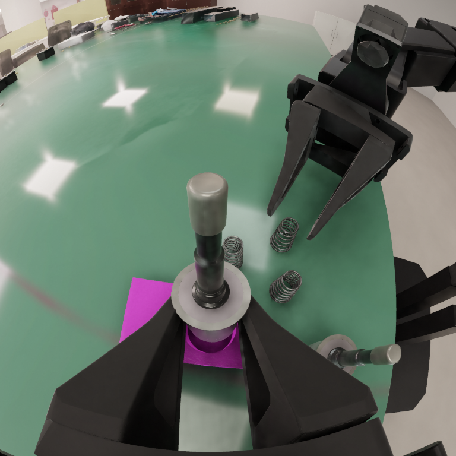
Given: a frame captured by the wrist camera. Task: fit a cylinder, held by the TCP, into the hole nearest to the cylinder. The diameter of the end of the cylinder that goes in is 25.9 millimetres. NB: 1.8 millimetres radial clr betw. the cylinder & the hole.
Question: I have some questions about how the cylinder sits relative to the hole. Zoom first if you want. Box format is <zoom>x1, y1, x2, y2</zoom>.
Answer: <zoom>100, 200, 320, 420</zoom>
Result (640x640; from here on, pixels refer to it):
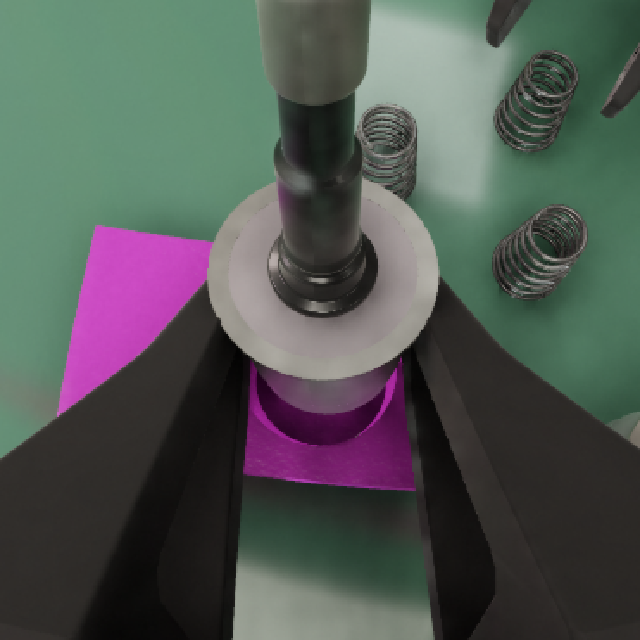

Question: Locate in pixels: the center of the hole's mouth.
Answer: x=317, y=368

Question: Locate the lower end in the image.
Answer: x=326, y=347

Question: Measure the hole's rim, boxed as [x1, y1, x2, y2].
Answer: [239, 293, 396, 445]

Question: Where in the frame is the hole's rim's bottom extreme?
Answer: x=316, y=445

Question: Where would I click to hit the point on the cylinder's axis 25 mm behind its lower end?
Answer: x=323, y=291

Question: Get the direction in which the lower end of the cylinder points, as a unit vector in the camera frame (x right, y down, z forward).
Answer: [-0.04, 0.67, 0.74]

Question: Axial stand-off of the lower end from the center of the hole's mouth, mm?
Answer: Can't tell exactly from nearly end-on: roughly 3 to 17 mm. A look from the side would help.

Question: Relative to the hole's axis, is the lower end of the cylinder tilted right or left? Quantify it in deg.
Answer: 0°

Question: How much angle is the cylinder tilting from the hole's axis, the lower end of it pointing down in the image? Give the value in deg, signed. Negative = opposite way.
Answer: 11

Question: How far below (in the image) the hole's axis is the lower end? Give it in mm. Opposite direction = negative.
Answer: -2.6
